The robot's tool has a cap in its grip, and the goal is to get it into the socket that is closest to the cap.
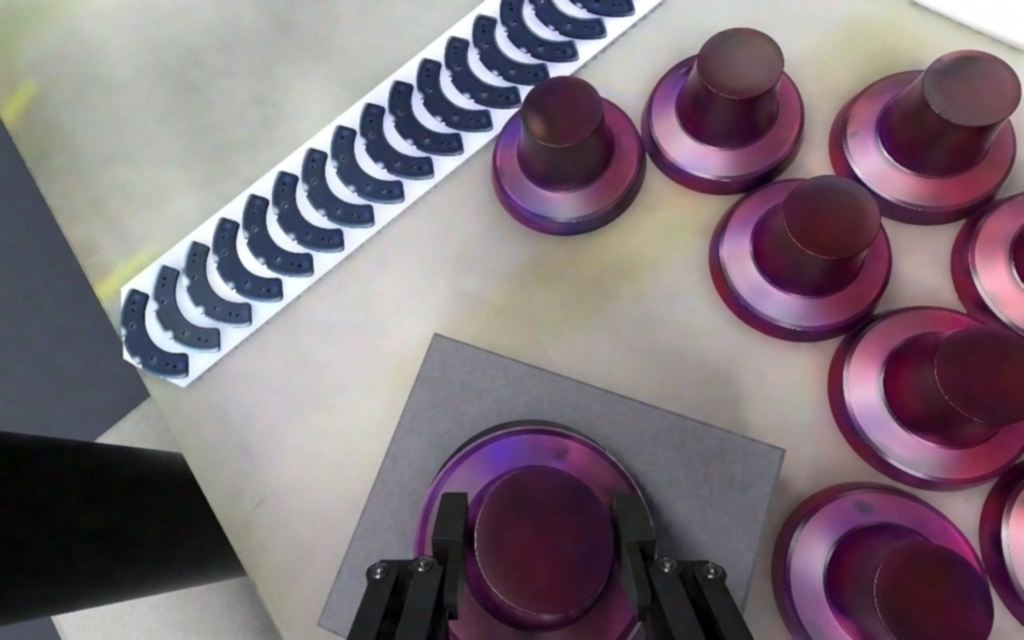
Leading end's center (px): (535, 547)
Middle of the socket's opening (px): (529, 532)
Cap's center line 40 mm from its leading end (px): (542, 539)
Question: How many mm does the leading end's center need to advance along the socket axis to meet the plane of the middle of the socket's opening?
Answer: Hard to tell from nearly end-on: roughly 17 to 42 mm. A side view would help.
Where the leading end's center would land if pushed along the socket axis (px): (540, 543)
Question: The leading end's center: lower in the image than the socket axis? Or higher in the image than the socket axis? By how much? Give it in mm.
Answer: Lower, 3.8 mm
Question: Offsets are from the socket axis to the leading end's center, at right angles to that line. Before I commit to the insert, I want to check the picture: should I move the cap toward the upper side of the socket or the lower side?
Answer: Move it toward the upper side in the picture.
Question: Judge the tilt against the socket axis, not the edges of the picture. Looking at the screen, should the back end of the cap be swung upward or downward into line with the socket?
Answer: downward
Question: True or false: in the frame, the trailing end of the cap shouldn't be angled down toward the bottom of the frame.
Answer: False
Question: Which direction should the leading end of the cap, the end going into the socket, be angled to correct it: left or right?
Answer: right
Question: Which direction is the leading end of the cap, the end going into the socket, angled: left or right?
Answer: left
